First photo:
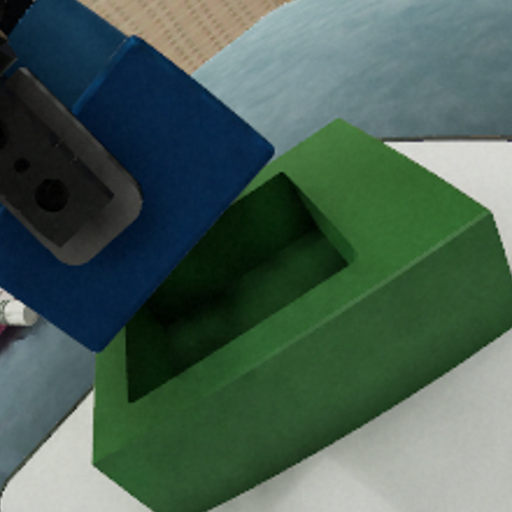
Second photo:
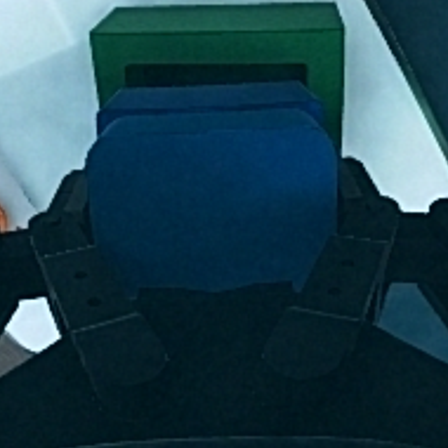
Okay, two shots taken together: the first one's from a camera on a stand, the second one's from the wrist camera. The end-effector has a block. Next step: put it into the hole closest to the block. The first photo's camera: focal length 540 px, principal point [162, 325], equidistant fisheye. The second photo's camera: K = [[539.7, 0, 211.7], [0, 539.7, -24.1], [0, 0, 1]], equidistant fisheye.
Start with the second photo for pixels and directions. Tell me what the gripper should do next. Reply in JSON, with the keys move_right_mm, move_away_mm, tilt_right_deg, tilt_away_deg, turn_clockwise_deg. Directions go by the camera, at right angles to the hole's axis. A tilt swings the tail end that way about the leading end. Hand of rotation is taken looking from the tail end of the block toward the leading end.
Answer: {"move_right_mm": -0.3, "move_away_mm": -0.2, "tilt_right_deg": -4, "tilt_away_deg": 16, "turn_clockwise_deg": 0}
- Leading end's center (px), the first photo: [180, 222]
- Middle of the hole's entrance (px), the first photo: [217, 270]
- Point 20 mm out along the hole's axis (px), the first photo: [176, 218]
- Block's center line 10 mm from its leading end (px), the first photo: [151, 199]
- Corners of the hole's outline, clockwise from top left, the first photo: [123, 280], [282, 170], [361, 256], [127, 406]
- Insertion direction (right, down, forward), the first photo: [0.59, 0.65, 0.47]
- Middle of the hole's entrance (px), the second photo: [218, 145]
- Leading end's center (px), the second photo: [213, 172]
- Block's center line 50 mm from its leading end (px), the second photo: [214, 232]
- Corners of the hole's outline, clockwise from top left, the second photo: [123, 64], [308, 62], [306, 214], [143, 210]
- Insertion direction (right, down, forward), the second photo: [0.12, -0.22, 0.97]
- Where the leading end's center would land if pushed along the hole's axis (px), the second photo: [219, 146]
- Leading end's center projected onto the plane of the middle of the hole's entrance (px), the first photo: [217, 269]
